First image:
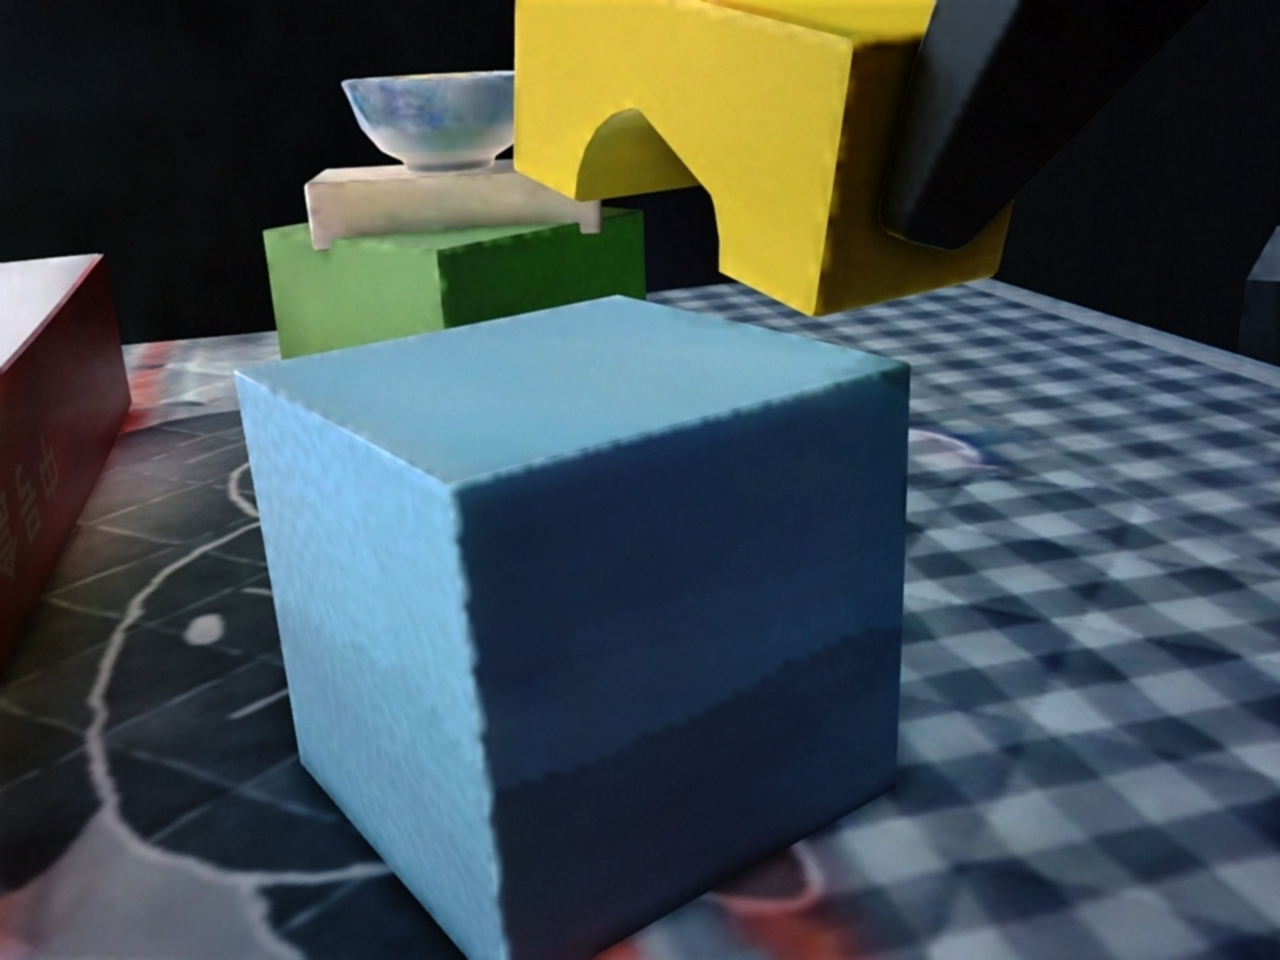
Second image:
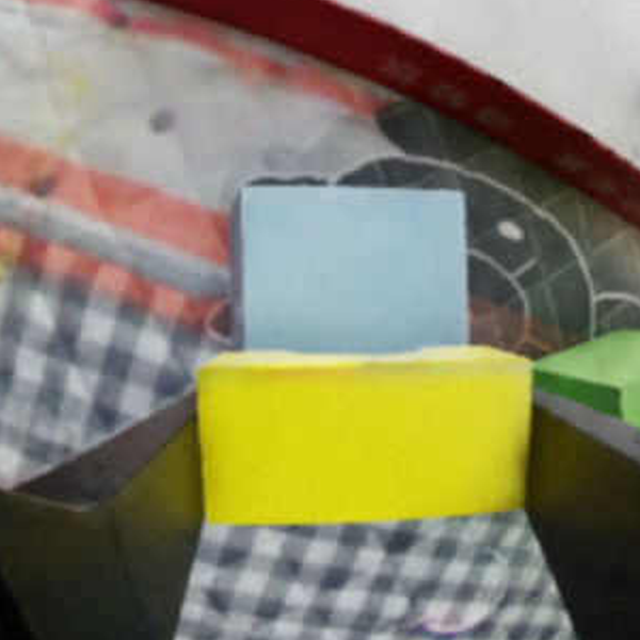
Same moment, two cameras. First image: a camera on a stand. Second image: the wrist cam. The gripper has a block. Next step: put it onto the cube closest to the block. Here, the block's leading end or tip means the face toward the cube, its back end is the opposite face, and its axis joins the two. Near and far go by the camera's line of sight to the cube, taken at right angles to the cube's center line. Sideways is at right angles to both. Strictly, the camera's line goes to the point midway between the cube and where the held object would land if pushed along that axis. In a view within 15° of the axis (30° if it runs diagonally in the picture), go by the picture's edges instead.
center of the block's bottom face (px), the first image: [734, 220]
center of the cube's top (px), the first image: [557, 363]
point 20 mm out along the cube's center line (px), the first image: [545, 195]
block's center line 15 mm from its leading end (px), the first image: [747, 95]
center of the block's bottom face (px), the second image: [356, 413]
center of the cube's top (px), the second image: [363, 307]
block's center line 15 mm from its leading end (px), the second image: [363, 430]
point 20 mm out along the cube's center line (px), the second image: [391, 309]
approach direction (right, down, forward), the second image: [-0.22, -0.08, 0.97]
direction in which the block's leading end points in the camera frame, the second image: [-0.02, -0.08, 1.00]
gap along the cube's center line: 1.5 cm
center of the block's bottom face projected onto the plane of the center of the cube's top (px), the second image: [339, 401]
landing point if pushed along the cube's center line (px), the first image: [736, 339]
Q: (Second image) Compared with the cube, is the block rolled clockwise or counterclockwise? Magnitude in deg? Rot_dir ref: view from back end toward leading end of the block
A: 0.5° clockwise
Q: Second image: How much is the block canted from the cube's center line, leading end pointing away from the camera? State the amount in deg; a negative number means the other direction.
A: 10.5
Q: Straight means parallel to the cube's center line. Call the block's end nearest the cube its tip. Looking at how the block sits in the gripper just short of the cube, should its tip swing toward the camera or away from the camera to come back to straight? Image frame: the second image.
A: Its tip should swing 10.5° toward the camera.
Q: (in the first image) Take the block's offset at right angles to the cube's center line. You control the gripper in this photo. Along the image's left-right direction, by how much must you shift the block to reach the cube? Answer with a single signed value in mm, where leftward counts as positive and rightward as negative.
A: +22 mm
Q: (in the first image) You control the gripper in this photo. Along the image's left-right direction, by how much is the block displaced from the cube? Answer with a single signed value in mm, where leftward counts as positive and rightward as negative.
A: -22 mm
